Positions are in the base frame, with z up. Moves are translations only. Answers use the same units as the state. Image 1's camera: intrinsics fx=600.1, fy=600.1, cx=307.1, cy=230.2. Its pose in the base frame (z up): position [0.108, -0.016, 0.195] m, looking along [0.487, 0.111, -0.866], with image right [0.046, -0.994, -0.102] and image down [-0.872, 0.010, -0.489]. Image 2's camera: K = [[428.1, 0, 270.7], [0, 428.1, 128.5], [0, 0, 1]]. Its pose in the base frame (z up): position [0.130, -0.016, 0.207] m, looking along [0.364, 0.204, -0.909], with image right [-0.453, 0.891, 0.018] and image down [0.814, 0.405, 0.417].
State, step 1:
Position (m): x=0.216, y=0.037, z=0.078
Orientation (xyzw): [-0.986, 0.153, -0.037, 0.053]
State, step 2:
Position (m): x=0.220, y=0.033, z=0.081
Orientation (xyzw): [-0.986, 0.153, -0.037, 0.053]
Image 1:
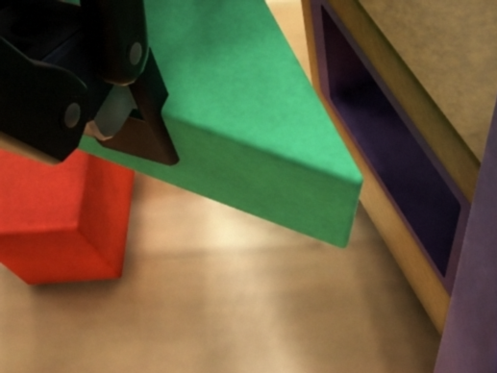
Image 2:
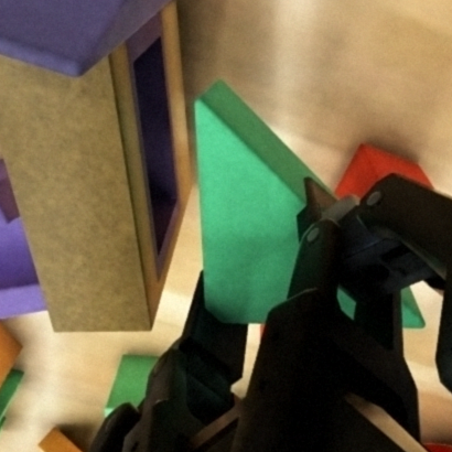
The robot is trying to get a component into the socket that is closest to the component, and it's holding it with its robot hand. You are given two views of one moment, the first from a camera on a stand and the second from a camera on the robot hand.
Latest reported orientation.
[-0.986, 0.153, -0.037, 0.053]
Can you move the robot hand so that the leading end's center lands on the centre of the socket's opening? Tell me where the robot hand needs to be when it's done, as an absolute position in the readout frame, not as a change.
x=0.224, y=0.010, z=0.056
